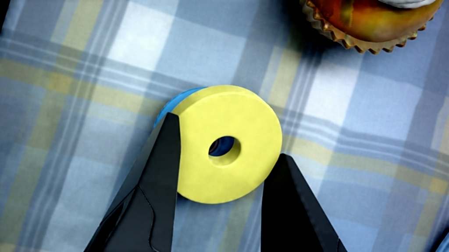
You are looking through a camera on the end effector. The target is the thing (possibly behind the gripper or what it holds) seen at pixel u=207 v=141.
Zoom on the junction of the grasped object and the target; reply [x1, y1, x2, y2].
[80, 12, 320, 252]
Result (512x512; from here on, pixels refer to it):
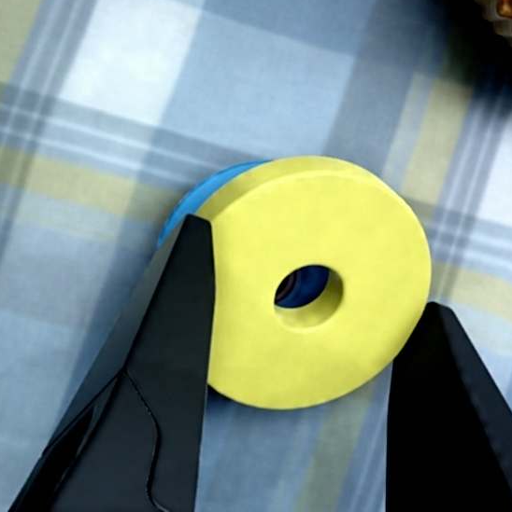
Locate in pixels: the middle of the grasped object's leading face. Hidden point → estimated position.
x=295, y=276
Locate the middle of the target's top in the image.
x=271, y=277
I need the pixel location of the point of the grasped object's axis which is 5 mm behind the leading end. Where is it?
x=304, y=290
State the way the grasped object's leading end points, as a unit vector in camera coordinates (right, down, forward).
[-0.31, -0.41, 0.86]
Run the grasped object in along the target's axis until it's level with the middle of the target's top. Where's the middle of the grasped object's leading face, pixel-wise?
x=282, y=271
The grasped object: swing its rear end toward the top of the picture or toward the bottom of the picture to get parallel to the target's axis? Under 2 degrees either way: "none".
up
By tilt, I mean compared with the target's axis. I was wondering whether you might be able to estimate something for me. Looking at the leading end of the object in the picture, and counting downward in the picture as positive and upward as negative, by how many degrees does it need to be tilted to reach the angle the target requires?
+23°
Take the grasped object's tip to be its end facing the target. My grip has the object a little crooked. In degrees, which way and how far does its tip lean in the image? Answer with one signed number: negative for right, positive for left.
9°
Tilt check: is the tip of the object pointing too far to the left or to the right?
left
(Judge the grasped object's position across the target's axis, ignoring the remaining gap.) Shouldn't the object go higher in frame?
No
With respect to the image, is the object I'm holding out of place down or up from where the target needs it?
up
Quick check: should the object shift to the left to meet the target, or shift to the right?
It should shift to the left.
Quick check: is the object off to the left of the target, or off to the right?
It's off to the right.
